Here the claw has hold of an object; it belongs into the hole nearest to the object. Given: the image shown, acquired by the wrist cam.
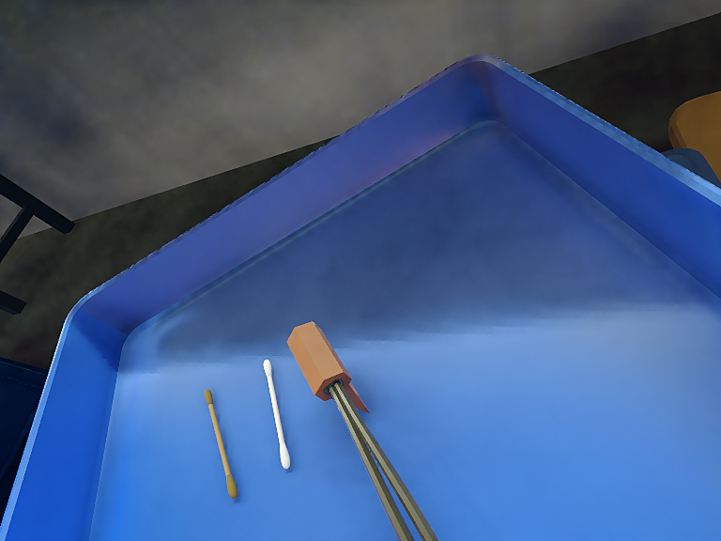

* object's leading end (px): (335, 387)
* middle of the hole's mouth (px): (333, 387)
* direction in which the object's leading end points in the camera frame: [-0.44, -0.53, 0.73]
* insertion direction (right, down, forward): [-0.47, -0.56, 0.68]
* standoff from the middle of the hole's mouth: 1.0 mm
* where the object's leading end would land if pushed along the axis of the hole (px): (334, 386)
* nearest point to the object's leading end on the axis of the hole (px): (334, 388)
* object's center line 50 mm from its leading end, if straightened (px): (394, 490)
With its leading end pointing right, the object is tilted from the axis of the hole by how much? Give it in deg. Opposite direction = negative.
+1
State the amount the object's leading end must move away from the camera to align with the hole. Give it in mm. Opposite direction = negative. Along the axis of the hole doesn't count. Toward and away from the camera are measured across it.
+0.3
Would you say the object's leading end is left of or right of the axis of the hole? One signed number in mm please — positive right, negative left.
+0.6
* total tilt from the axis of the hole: 4°
